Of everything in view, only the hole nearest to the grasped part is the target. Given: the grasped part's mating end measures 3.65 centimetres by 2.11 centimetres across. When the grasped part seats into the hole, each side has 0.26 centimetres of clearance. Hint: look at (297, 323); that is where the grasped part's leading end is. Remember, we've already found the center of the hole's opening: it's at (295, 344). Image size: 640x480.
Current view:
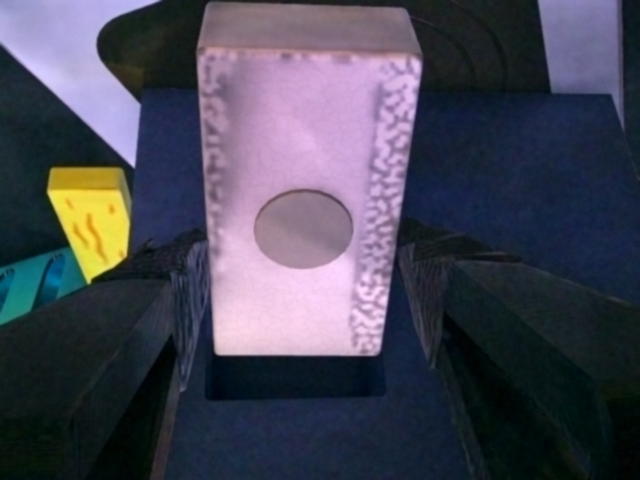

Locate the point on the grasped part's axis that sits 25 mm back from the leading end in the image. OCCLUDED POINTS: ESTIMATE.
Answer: (300, 238)
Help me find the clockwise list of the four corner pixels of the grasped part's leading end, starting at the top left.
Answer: (220, 291), (371, 292), (380, 357), (214, 357)
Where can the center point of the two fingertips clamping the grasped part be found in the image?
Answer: (300, 235)
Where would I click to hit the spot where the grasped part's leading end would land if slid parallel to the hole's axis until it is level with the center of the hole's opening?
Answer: (295, 334)
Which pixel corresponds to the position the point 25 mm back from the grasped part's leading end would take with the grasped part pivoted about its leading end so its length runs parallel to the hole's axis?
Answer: (303, 273)
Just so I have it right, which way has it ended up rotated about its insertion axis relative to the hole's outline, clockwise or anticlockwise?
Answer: Clockwise
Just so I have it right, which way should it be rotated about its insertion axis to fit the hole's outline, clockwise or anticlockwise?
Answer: Anticlockwise
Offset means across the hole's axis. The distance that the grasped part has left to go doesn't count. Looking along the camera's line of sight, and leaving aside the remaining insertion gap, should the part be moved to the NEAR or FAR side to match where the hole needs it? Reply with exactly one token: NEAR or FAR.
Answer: NEAR
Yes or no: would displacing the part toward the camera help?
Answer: Yes
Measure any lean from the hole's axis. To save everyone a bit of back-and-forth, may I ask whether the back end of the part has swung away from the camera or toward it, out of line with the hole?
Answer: Away
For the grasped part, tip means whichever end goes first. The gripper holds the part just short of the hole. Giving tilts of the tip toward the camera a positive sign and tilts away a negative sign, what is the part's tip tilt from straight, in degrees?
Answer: +21°
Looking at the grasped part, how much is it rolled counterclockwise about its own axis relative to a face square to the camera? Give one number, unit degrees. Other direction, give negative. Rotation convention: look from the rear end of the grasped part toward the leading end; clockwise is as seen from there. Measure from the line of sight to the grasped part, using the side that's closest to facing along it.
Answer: 3
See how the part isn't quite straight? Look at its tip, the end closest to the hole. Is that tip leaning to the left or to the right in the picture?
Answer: Right
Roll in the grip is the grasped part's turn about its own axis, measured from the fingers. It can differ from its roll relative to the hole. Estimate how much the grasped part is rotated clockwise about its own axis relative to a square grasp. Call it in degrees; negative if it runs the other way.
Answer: 1
